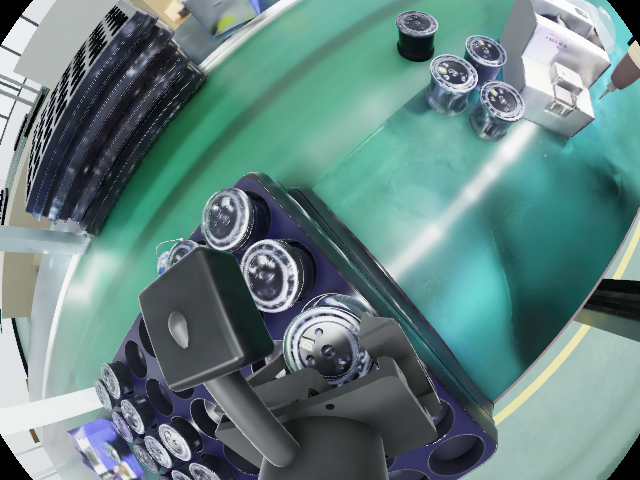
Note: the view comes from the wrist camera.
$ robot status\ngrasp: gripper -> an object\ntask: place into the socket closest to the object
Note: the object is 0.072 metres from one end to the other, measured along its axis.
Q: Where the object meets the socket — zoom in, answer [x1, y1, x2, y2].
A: [280, 260, 420, 400]
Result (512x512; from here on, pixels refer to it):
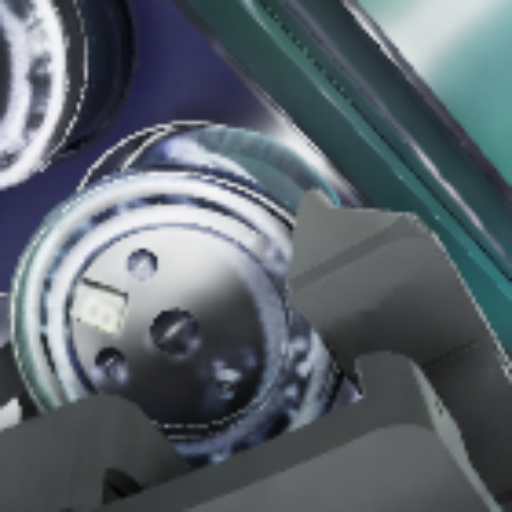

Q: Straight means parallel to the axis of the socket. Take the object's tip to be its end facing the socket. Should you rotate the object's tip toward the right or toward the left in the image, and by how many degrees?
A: Toward the right, 2.0°

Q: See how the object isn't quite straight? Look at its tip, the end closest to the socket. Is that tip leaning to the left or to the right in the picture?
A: Left

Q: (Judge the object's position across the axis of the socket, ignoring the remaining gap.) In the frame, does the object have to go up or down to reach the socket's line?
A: It has to go down in the frame.

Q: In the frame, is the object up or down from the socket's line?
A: It's up from the line in the frame.
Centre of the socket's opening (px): [191, 249]
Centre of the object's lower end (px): [222, 251]
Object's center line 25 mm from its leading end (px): [208, 275]
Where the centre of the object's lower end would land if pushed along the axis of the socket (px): [227, 244]
